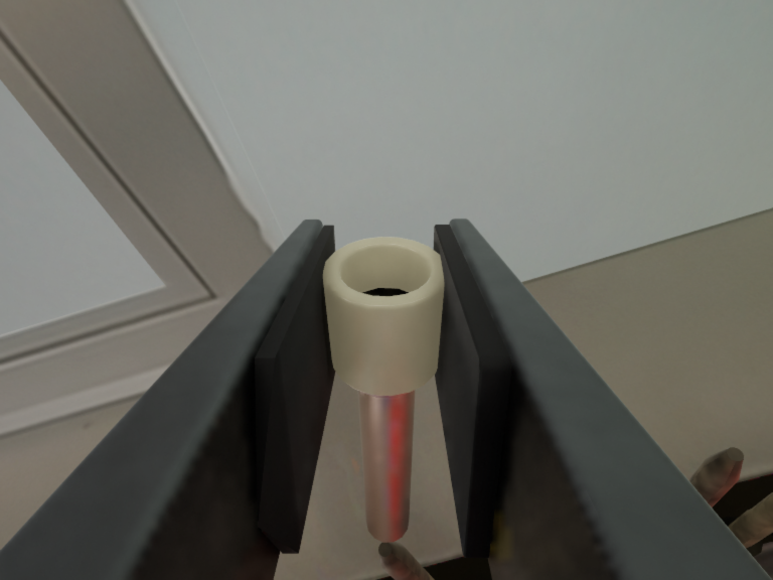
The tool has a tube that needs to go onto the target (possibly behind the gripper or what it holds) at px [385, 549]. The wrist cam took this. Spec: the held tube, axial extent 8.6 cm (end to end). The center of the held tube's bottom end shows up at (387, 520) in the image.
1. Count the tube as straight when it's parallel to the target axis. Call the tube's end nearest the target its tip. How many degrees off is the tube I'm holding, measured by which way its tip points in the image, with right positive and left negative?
-13°

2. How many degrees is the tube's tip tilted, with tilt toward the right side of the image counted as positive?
-13°

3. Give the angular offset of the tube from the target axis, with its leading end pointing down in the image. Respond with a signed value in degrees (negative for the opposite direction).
12

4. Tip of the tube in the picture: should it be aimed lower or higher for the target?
higher

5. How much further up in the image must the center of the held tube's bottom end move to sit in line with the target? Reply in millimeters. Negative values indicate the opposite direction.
-5.5
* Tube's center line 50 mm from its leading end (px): (386, 406)
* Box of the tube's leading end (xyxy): [366, 500, 408, 542]
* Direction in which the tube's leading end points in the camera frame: [0.01, 0.80, 0.60]
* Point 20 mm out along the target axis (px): (367, 531)
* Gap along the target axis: 7.8 mm
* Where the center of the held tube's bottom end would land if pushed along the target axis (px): (393, 527)
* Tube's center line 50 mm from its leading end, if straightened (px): (331, 453)
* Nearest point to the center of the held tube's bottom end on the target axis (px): (378, 542)
